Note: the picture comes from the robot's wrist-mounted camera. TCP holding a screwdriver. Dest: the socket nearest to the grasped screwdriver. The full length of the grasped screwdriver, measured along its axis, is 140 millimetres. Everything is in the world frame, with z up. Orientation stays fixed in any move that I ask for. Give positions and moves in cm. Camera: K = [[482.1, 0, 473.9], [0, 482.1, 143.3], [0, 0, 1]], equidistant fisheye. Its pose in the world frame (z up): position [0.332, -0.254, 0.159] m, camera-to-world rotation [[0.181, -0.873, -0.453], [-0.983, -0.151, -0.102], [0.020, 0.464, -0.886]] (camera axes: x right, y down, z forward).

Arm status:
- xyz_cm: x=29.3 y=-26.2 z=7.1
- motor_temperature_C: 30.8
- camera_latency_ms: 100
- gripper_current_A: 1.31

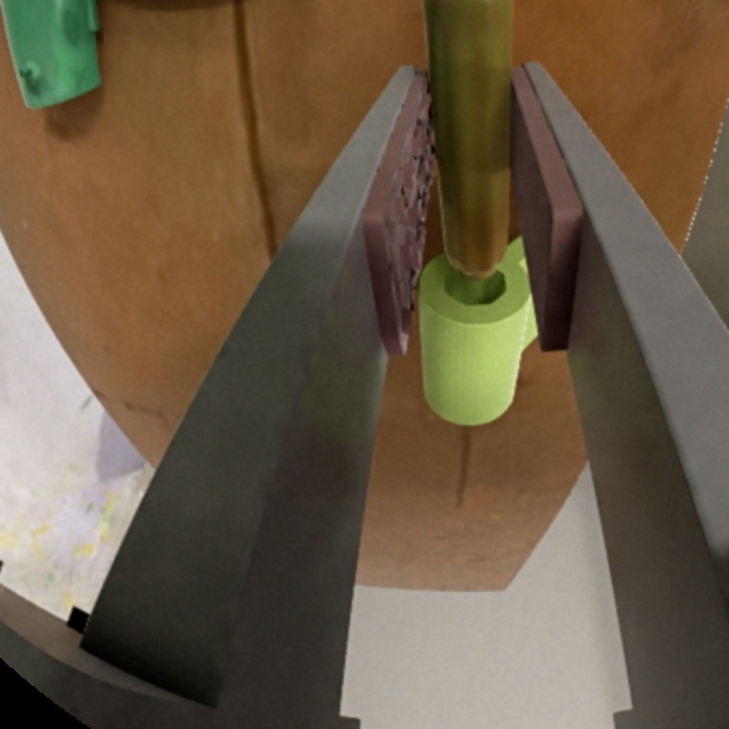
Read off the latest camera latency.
100 ms

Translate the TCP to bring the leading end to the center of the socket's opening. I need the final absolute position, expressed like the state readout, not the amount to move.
x=28.5 y=-26.3 z=6.7
